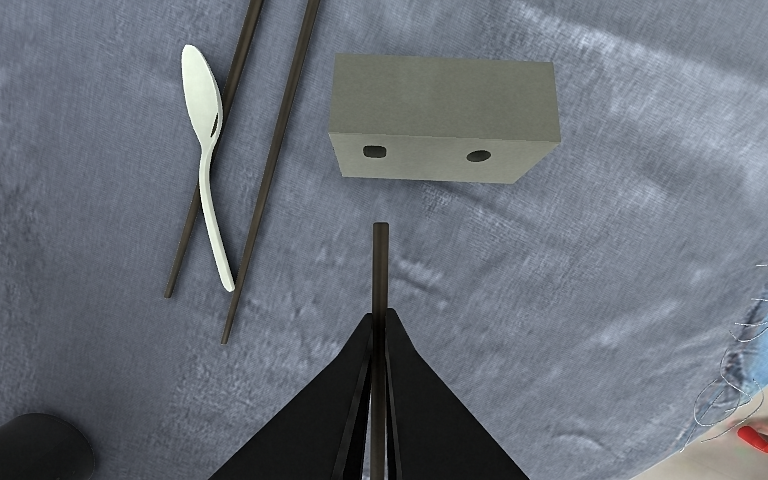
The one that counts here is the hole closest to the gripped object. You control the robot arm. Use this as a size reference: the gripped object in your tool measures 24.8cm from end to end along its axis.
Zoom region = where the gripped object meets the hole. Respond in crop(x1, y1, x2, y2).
crop(330, 110, 540, 320)
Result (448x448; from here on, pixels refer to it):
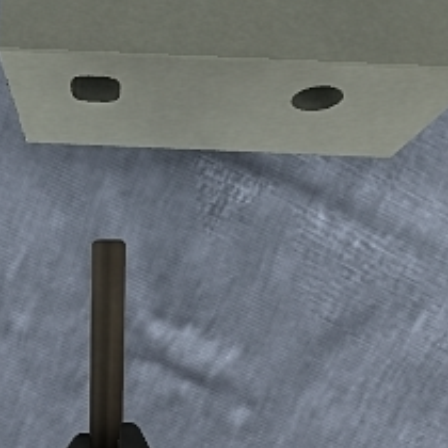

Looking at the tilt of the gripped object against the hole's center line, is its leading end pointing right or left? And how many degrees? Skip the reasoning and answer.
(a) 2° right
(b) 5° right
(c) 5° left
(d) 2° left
d

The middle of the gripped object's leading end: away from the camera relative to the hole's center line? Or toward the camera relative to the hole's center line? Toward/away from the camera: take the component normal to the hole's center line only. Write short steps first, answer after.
Leading end at [108, 239], hole at [95, 89]
Gap along the axis ≈ 31.5 mm
Pushed straight in, it lands at [115, 82]
Its miss has a component of 8.1 px toward the camera
Scale that way ≈ 2.68 px/mm
Offset = 8.1 / 2.68 = 3.0 mm
Answer: Toward

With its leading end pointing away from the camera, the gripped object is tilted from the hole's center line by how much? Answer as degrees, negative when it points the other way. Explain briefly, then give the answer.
If it were straight, the gripped object would be seen about 75° from end-on
It's seen about 90° from end-on
Its rear end leans 90 - 75 = 15° away from the camera, so its leading end points toward the camera
Answer: -15
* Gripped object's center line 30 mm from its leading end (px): [106, 401]
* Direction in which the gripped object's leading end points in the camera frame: [0.02, -1.00, -0.06]
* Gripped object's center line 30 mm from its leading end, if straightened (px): [101, 407]
